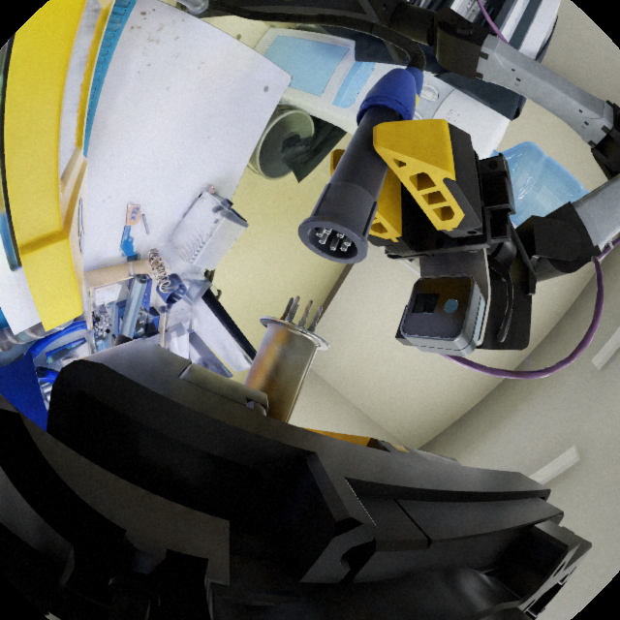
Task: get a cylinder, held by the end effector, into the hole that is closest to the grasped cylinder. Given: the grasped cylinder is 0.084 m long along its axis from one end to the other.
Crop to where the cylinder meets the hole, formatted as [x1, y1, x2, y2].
[170, 170, 420, 420]
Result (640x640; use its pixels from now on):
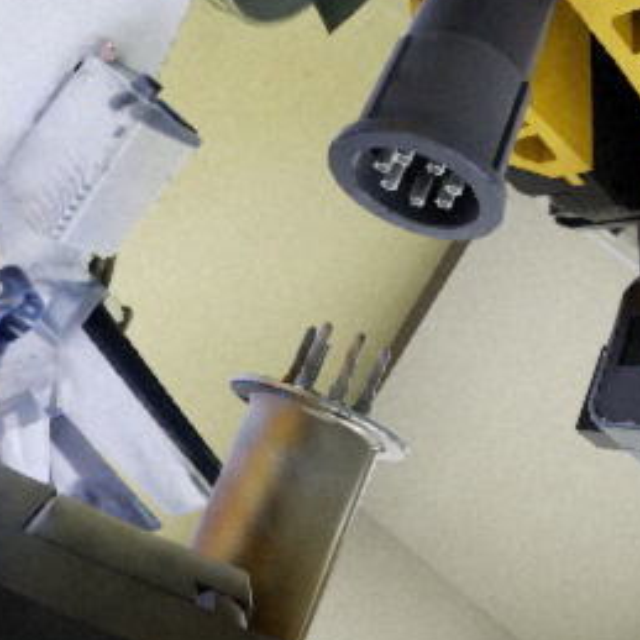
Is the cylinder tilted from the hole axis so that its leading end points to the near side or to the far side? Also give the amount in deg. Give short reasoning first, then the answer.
If it were straight, the cylinder would be seen about 74° from end-on
It's seen about 73° from end-on
Its tail end leans 74 - 73 = 1° to the near side, so its leading end points to the far side
=> Far side, 1°
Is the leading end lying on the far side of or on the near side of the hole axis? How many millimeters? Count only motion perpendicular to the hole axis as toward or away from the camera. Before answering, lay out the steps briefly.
Leading end at (350, 341), hole at (413, 190)
Gap along the axis ≈ 25.2 mm
Pushed straight in, it lands at (407, 208)
Its miss has a component of 18.9 px to the far side
Scale that way ≈ 2.86 px/mm
Offset = 18.9 / 2.86 = 6.6 mm
=> Far side, 6.6 mm
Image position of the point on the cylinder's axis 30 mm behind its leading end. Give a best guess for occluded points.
(275, 522)
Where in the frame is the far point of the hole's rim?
(402, 217)
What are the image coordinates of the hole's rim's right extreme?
(475, 216)
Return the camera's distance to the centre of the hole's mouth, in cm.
11.4 cm
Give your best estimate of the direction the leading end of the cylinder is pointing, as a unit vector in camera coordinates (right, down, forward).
[0.36, -0.89, 0.28]
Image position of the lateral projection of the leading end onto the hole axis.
(354, 330)
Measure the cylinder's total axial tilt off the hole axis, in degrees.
2°
